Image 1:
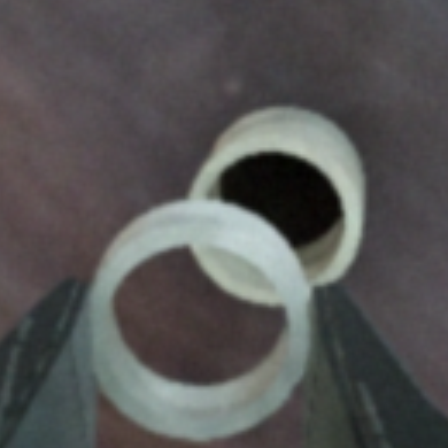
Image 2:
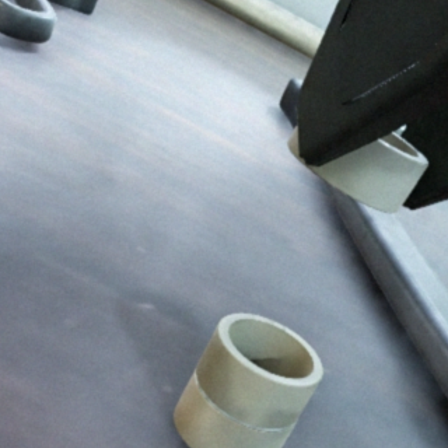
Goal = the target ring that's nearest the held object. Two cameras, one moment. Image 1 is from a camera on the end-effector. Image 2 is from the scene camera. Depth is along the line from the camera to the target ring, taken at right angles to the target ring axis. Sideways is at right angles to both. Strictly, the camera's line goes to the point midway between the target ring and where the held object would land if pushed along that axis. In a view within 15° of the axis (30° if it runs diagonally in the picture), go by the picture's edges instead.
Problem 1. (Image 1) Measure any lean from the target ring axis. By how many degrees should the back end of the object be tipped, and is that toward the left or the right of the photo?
5°, toward the left.

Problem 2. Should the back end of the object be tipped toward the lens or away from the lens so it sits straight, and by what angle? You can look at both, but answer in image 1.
Away from the lens, 2°

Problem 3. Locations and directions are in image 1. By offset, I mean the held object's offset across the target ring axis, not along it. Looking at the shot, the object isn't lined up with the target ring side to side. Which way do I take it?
Right
